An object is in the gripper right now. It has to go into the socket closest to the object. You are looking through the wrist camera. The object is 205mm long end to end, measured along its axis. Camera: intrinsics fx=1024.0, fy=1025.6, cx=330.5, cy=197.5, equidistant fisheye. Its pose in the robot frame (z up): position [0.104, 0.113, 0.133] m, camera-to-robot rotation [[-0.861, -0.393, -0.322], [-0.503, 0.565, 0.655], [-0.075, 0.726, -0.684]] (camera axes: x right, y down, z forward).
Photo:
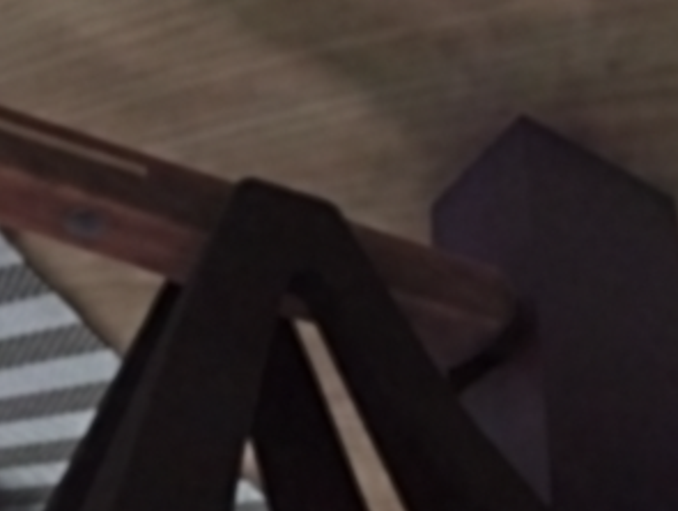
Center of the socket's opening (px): (479, 348)
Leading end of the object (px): (491, 323)
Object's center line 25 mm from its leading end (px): (348, 278)
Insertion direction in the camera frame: [0.86, 0.39, 0.32]
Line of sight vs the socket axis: 60.2 deg
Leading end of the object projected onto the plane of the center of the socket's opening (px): (500, 327)
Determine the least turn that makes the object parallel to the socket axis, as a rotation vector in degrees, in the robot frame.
[0, 6, 0]
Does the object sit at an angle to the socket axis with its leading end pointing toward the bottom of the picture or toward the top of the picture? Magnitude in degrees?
4.7 deg up
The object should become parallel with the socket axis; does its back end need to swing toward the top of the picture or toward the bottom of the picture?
Up
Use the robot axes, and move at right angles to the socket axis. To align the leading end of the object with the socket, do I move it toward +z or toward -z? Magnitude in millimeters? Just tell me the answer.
0.8 mm +z
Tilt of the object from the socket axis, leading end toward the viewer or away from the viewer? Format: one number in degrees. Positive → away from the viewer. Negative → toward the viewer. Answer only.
+3.7
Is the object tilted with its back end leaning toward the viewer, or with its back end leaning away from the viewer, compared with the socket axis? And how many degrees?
3.7 deg toward
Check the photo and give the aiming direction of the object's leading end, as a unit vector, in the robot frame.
[-0.99, -0.01, -0.10]
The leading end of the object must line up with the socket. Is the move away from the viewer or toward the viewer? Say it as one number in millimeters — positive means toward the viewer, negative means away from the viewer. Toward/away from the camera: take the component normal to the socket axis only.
-3.4
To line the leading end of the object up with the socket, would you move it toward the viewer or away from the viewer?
Away
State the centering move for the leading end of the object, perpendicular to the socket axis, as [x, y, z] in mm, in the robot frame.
[0.0, 5.2, 0.8]
